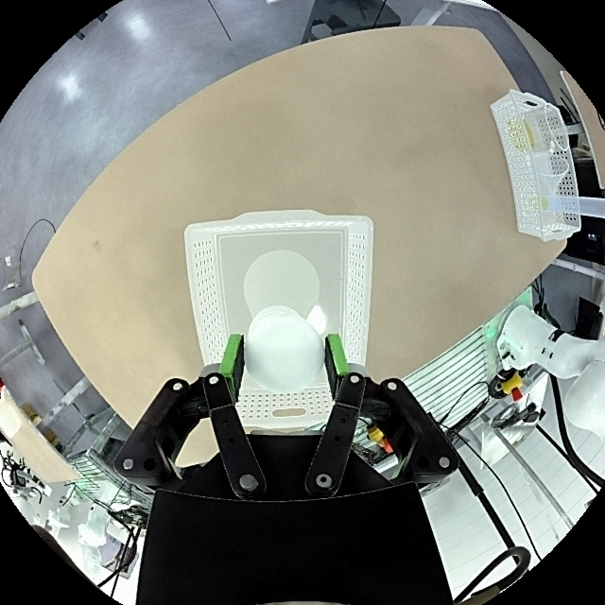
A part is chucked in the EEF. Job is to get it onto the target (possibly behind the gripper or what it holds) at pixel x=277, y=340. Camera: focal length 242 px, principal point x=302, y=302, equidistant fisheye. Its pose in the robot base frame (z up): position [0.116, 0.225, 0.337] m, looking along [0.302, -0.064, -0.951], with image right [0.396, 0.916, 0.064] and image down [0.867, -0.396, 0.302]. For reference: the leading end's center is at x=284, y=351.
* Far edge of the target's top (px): x=277, y=366
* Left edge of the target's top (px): x=247, y=338
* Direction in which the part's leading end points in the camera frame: [-0.07, 0.00, 1.00]
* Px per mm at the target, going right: 1.3
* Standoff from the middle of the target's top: 17 mm
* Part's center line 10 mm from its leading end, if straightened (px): x=284, y=359
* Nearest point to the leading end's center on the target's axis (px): x=277, y=351
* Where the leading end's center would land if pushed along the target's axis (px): x=284, y=341
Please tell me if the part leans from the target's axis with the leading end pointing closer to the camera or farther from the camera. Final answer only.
Farther
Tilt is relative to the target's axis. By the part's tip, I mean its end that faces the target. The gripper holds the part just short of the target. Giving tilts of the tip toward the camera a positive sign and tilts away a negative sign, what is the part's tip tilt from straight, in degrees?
-17°
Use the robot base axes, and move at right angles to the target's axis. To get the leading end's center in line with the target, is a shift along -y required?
Yes
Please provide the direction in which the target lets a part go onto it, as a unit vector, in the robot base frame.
[0.00, 0.00, -1.00]
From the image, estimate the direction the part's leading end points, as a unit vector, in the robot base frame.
[0.27, -0.12, -0.95]
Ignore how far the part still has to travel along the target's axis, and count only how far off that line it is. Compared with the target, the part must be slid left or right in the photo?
Left
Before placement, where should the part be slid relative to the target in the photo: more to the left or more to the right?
It should be slid more to the left.
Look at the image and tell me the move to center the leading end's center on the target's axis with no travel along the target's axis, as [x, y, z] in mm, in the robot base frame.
[-2.7, -4.3, 0.0]
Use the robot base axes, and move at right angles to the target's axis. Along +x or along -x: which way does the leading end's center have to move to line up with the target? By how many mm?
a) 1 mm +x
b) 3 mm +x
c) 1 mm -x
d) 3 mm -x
d
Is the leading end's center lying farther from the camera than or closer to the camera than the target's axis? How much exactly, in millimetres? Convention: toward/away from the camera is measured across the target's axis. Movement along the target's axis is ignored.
0 mm
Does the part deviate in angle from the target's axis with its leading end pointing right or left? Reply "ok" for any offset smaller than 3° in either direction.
ok
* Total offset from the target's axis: 5 mm
